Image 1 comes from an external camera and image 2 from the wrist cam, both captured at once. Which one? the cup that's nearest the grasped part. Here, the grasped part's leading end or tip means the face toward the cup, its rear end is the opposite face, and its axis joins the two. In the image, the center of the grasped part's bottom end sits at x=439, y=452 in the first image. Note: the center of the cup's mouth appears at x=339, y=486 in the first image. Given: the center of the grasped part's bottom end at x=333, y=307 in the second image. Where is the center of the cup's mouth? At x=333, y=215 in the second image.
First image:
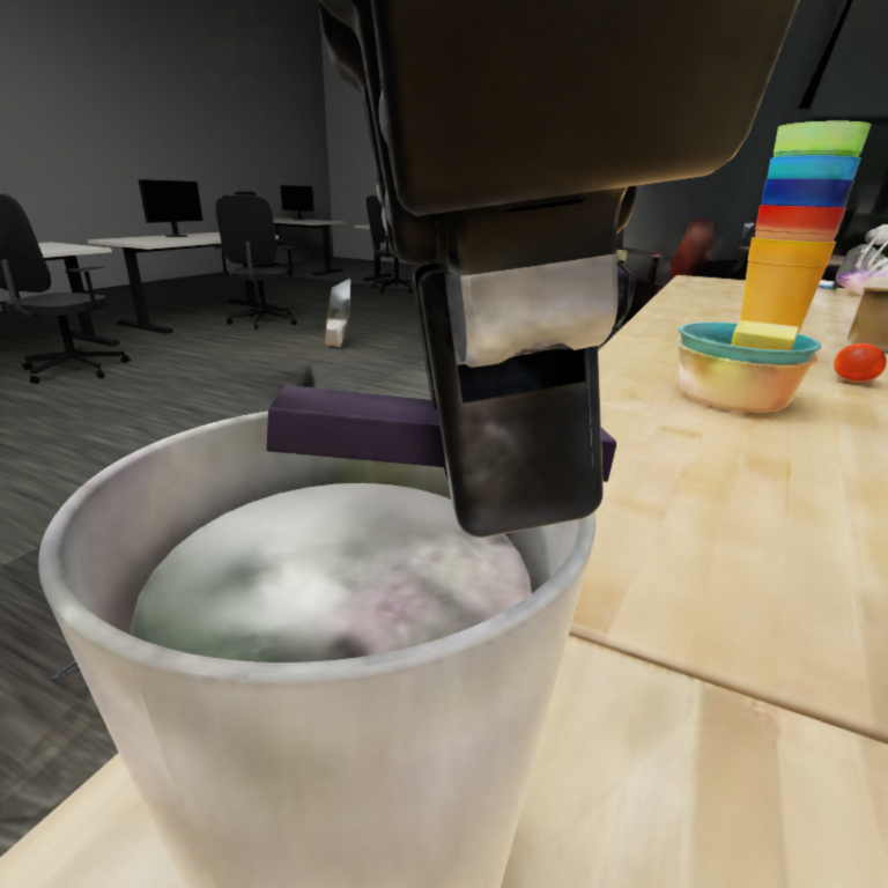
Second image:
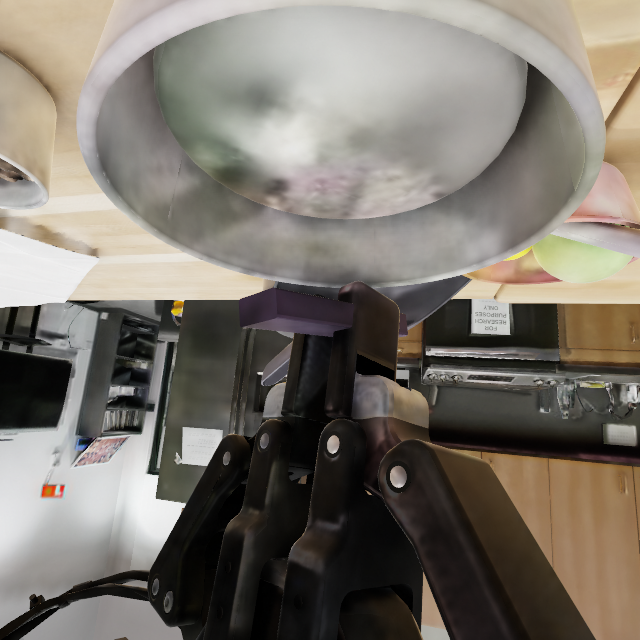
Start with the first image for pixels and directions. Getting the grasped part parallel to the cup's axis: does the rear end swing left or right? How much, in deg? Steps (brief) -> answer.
Leading end at x=439, y=452
10 mm back along its center line: x=446, y=394
If it were straight, that would be at x=440, y=395
The difference has a component of 6.3 px right
At about 6.19 px/mm, that's 6.3 / 6.19 = 1.0 mm
Its rear end leans asin(1.0 / 10) = 6° that way, so its leading end points left
Answer: Left, 6°
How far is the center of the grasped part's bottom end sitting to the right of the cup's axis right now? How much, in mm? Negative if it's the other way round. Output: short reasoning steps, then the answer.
Leading end at x=439, y=452, cup at x=339, y=486
Gap along the axis ≈ 15.1 mm
Pushed straight in, it lands at x=436, y=529
Its miss has a component of 96.6 px right
Scale that way ≈ 5.28 px/mm
Offset = 96.6 / 5.28 = 18.3 mm
Answer: +18.3
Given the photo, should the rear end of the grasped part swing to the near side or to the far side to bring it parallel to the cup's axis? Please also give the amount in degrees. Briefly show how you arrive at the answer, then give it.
If it were straight, the grasped part would be seen about 65° from end-on
It's seen about 70° from end-on
Its rear end leans 70 - 65 = 5° to the far side, so its leading end points to the near side
Answer: Near side, 5°
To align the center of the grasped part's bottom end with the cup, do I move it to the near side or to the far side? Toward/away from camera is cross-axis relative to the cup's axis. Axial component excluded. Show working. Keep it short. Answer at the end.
The first image: leading end at x=439, y=452, cup at x=339, y=486
The second image: leading end at x=333, y=307, cup at x=333, y=215
Let g be the gap along the axis, d the offset away from the first image's camera, and s the offset to the right in the first image
s ≈ 18.3 mm
In the first image it looks 4.6 mm out along the axis: 0.88 g + 0.47 d - 0.04 s = 4.6
In the second image it looks 24.8 mm out along the axis: 0.89 g - 0.33 d + 0.32 s = 24.8
Solving: g = 15.0 mm, d = -16.8 mm
Answer: Far side
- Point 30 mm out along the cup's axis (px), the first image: x=331, y=340
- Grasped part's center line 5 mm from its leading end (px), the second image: x=334, y=324
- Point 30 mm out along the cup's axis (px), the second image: x=325, y=346
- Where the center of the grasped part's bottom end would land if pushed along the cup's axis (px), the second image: x=336, y=256
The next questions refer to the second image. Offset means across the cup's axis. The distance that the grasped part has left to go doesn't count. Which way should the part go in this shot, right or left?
It should go left.
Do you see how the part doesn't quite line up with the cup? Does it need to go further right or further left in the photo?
It needs to go further left.
